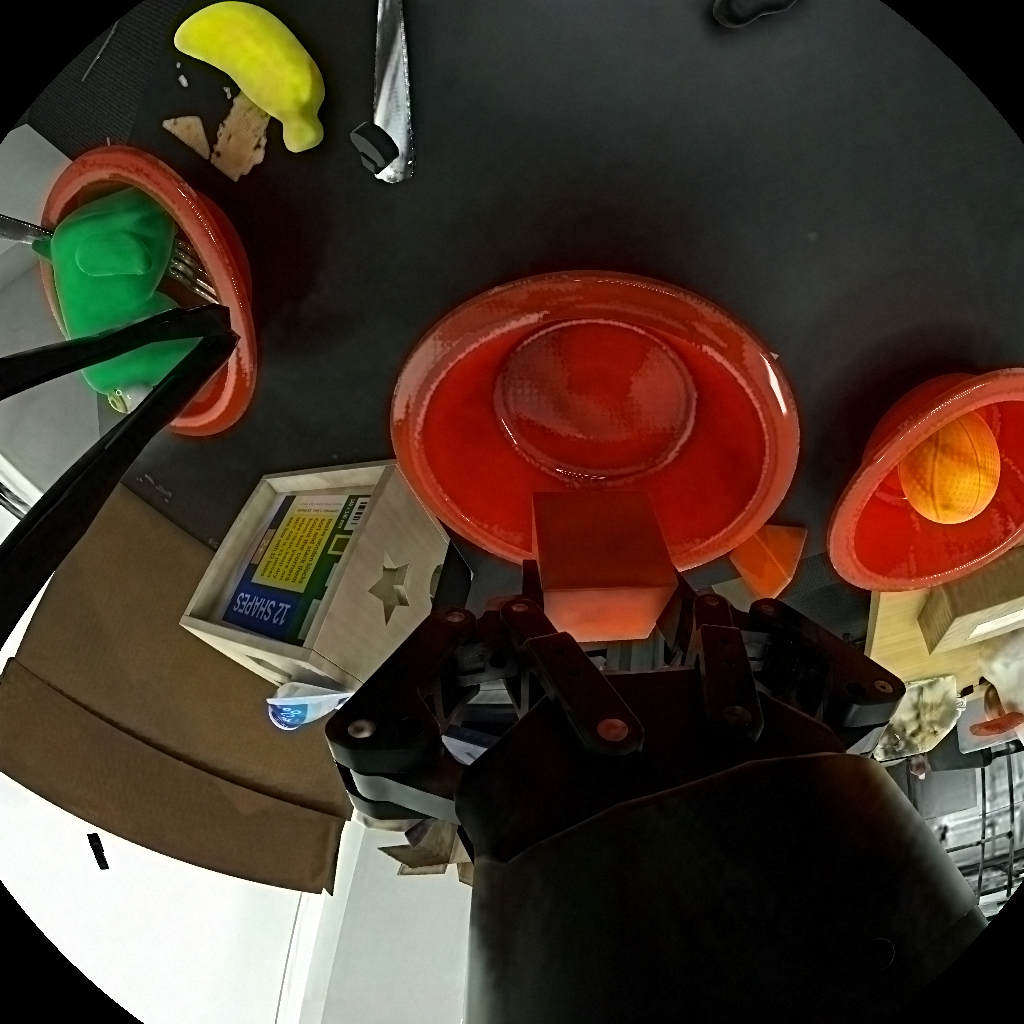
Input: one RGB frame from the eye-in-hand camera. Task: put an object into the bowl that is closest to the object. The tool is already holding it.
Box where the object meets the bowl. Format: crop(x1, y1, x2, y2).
crop(290, 130, 920, 760)
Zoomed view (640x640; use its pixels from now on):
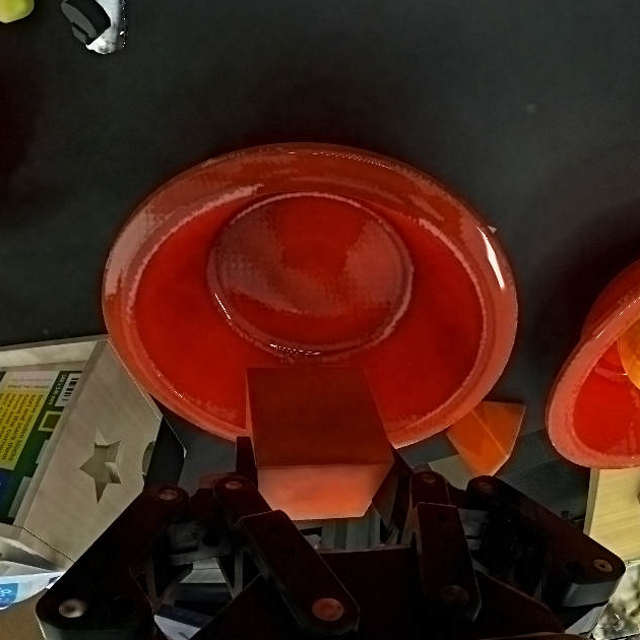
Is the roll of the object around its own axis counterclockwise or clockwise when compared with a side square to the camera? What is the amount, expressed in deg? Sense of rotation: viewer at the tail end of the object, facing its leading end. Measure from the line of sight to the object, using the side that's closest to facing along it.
10° clockwise
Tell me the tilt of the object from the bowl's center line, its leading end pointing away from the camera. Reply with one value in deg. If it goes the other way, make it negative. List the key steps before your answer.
If it were straight, the object would be seen about 54° from end-on
It's seen about 54° from end-on
Its tail end leans 54 - 54 = 0°
Final answer: 0
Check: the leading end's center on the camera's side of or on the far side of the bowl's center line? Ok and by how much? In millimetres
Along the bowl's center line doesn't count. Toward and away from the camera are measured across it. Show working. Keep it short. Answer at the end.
Leading end at (300, 401), bowl at (303, 354)
Gap along the axis ≈ 13.2 mm
Pushed straight in, it lands at (302, 378)
Its miss has a component of 23.6 px away from the camera
Scale that way ≈ 1.53 px/mm
Offset = 23.6 / 1.53 = 15.4 mm
Final answer: 15.4 mm to the far side
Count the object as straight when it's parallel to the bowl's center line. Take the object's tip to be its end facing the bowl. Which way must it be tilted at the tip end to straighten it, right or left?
right
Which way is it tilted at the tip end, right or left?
left
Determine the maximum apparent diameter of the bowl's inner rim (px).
353
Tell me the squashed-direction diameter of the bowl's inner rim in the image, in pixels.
253
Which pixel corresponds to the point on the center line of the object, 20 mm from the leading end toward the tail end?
(304, 442)
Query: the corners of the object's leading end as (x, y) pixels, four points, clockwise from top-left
(246, 365), (364, 364), (343, 431), (245, 433)
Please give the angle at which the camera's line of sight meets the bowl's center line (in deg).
47
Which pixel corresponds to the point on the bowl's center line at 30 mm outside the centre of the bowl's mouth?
(297, 413)
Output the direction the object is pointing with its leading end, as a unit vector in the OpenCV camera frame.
[0.01, -0.78, 0.63]
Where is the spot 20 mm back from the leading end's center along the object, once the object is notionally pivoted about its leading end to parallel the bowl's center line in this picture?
(296, 442)
